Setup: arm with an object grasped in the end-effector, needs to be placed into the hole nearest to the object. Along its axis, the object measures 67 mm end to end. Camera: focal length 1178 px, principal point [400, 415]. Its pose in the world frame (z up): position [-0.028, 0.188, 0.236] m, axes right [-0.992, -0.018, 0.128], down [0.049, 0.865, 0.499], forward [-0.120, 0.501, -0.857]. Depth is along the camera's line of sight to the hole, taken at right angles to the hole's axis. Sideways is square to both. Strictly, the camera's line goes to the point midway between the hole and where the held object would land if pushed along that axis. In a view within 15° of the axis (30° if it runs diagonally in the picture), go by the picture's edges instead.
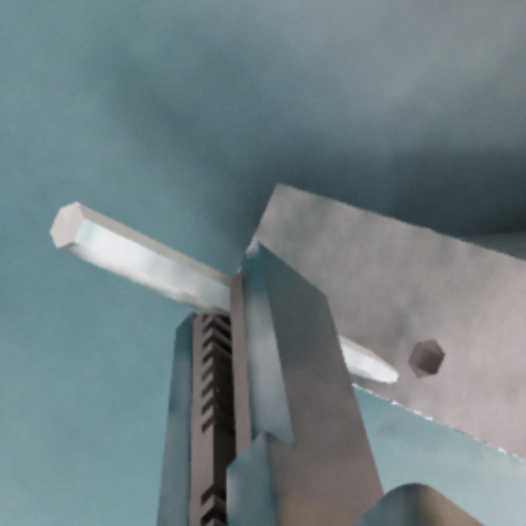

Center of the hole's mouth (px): [426, 358]
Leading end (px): [392, 376]
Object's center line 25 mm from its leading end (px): [294, 330]
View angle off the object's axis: 39°
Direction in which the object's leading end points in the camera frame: [0.56, 0.24, 0.79]
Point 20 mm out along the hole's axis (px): [354, 321]
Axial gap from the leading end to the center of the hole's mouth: 5.7 mm
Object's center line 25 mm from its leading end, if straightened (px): [295, 329]
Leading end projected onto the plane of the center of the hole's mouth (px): [412, 385]
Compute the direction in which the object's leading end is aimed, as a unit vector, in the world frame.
[-0.64, 0.59, -0.49]
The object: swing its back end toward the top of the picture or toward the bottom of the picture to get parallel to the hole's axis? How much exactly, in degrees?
0°
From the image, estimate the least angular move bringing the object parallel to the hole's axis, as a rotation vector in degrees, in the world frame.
[0, 0, 0]
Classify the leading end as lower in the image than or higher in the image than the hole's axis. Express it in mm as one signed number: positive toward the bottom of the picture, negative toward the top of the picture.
5.0
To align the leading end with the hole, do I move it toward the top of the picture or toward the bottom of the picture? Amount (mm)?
5.0 mm up
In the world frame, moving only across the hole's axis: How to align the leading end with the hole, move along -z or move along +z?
-z
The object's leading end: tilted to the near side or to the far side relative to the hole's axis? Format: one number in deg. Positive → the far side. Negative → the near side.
0
